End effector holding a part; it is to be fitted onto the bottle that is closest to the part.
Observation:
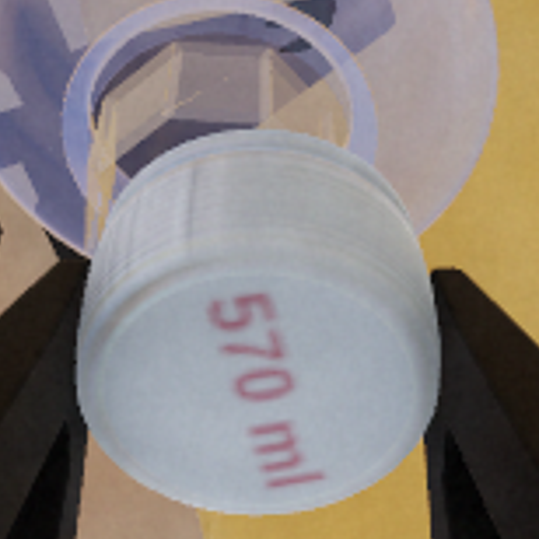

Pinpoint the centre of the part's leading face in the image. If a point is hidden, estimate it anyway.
[259, 257]
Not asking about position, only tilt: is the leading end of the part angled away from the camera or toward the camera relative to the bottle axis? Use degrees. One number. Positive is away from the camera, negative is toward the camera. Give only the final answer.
-4
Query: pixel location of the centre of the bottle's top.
[211, 218]
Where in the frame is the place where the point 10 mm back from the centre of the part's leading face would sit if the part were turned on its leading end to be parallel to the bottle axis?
[258, 321]
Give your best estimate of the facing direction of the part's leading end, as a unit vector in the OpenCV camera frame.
[-0.01, -0.45, 0.90]
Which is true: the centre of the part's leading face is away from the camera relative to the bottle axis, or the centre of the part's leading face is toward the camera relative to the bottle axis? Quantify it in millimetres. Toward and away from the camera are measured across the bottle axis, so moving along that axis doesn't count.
1.9 mm away
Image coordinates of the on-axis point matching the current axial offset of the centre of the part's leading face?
[209, 239]
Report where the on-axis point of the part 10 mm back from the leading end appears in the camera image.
[258, 327]
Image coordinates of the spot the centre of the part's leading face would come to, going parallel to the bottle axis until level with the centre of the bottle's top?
[259, 236]
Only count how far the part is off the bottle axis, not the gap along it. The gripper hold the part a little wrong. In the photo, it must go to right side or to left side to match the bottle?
Left side
